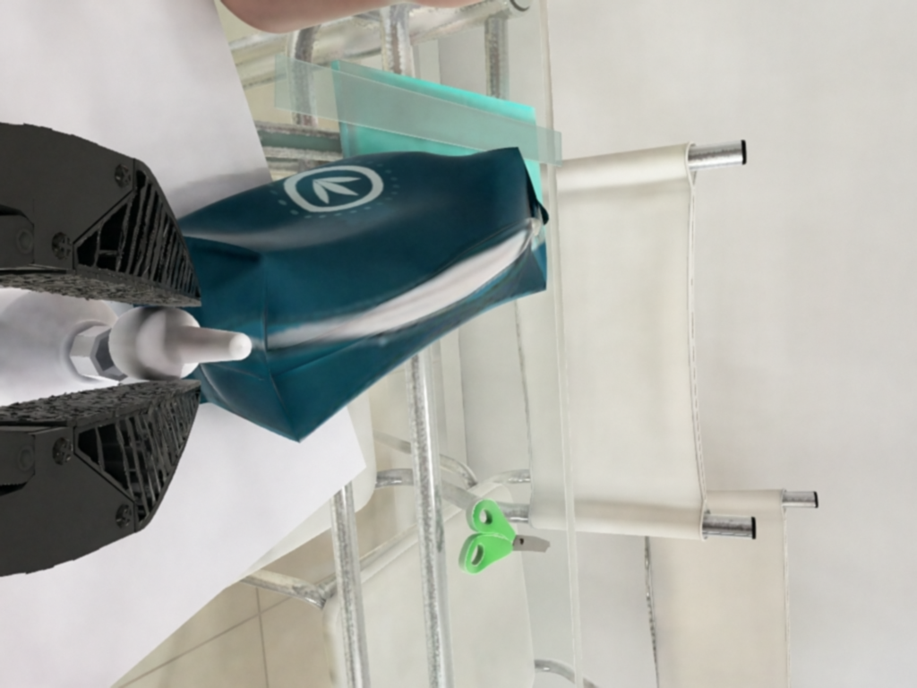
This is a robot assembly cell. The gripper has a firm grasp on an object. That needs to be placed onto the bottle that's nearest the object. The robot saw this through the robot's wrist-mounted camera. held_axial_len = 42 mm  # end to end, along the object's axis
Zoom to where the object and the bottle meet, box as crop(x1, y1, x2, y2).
crop(50, 200, 270, 420)
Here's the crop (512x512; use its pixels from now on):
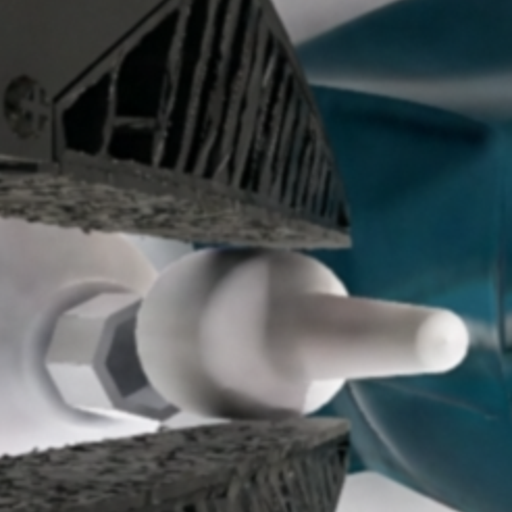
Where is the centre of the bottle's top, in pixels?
(156, 358)
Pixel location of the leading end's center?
(215, 333)
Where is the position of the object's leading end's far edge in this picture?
(293, 337)
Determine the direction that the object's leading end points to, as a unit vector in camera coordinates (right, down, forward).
[-0.80, -0.02, 0.60]
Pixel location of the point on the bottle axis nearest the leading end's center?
(190, 360)
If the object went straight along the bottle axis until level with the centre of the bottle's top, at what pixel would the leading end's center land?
(180, 331)
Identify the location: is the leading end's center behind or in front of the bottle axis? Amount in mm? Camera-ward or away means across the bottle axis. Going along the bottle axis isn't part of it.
2.7 mm behind
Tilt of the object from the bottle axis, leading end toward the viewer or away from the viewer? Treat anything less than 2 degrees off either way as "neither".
neither
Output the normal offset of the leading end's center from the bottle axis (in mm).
4.2
